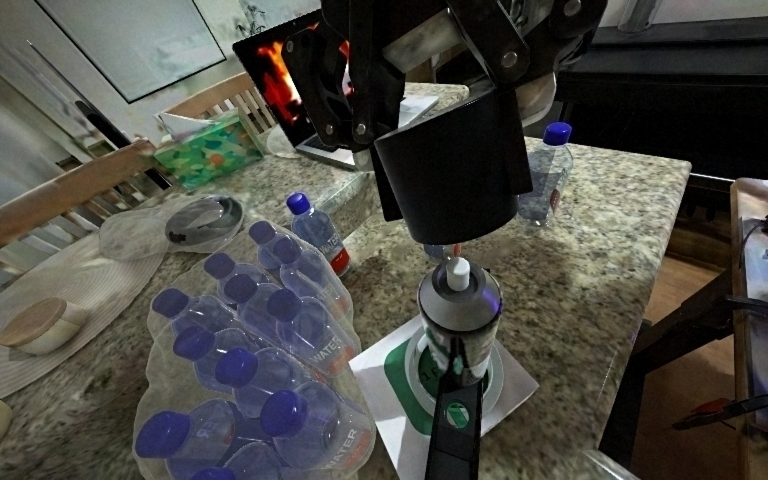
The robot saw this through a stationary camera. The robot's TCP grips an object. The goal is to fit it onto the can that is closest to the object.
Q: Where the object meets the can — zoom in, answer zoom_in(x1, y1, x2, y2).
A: zoom_in(380, 110, 570, 300)
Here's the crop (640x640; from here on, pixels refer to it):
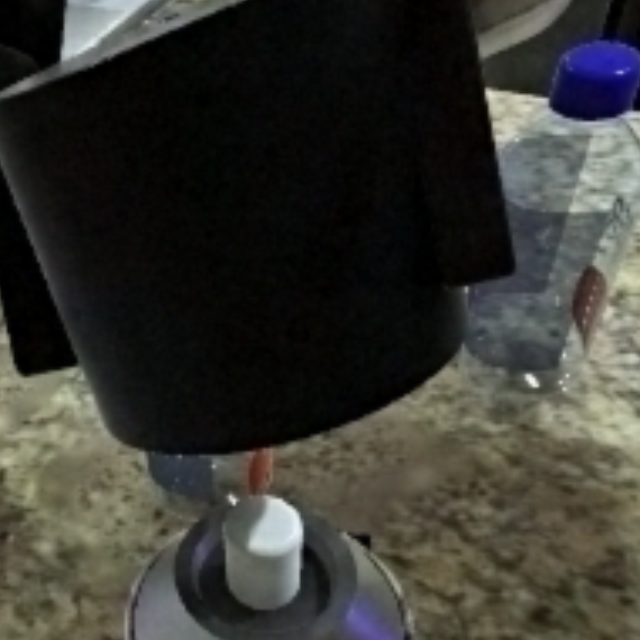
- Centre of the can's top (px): (262,522)
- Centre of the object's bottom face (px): (270,359)
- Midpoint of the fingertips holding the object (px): (253,348)
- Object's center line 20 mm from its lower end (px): (231,229)
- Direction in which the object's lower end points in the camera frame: [0.38, 0.84, 0.39]
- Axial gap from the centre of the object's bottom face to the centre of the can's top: 25 mm
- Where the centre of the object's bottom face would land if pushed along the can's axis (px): (270,469)
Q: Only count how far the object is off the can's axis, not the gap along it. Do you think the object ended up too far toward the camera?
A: No
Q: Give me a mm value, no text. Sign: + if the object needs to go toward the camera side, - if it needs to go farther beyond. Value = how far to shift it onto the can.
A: 11
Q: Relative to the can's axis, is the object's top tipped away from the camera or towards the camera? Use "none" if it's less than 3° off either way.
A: Away
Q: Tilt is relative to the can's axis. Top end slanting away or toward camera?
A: away
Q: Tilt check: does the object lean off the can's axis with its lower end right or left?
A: Right
